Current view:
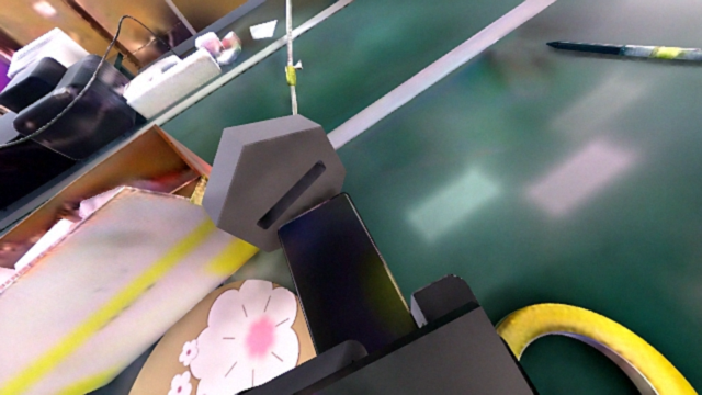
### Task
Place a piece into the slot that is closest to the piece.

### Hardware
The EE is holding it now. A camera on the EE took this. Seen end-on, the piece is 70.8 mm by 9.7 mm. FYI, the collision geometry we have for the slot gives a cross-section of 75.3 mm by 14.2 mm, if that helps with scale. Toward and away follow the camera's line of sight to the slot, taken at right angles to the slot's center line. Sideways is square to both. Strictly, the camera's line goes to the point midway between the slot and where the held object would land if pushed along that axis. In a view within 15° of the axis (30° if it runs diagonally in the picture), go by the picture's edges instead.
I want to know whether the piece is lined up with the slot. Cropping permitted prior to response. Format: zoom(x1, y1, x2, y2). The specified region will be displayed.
zoom(110, 75, 430, 395)
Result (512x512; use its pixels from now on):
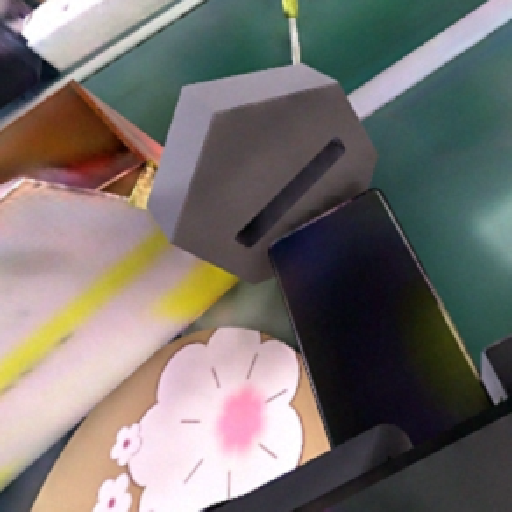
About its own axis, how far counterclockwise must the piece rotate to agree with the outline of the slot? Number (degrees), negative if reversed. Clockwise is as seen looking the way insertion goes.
0
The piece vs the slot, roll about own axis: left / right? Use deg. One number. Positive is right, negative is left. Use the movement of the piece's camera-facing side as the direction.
0
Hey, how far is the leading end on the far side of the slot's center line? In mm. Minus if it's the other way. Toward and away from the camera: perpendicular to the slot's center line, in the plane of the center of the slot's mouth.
18.9
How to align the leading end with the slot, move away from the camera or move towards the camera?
Towards
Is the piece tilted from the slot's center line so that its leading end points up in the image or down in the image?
Up
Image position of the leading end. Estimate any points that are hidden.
(324, 216)
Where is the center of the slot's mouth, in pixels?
(293, 191)
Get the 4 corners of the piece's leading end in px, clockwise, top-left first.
(267, 242), (374, 184), (378, 191), (275, 247)
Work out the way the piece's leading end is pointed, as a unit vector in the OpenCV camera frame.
[-0.42, -0.78, 0.47]
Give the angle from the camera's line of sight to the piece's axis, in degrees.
61°
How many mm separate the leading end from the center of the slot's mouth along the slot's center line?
11.7 mm
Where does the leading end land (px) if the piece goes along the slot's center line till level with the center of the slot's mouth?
(312, 206)
